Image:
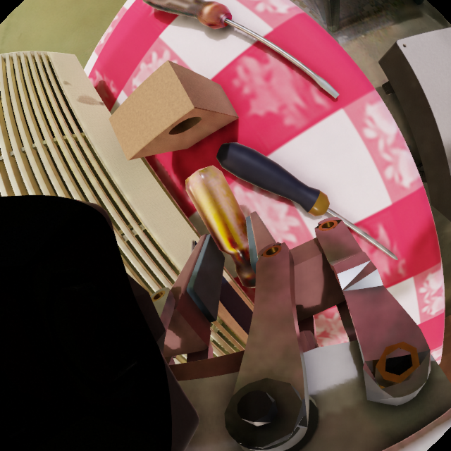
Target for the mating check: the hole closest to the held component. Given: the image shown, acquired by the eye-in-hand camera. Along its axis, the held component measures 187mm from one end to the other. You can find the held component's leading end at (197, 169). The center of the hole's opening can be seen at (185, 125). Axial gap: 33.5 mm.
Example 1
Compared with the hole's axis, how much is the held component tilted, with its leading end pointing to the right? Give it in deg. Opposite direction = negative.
-1.1
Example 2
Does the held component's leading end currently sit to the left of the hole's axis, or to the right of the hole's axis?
Left
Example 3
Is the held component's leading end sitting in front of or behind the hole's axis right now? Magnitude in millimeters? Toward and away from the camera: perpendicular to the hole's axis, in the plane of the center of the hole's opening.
Hard to tell from this view: somewhere between 26.0 mm in front and 15.0 mm in front. I'd look again from closer, or from another side.
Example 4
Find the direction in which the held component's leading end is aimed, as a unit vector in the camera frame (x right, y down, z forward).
[-0.47, -0.86, -0.20]
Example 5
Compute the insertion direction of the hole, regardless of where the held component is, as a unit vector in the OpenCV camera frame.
[-0.45, -0.87, -0.22]
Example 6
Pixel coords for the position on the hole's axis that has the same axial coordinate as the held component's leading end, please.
(207, 167)
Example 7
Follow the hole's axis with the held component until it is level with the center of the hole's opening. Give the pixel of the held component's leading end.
(173, 123)
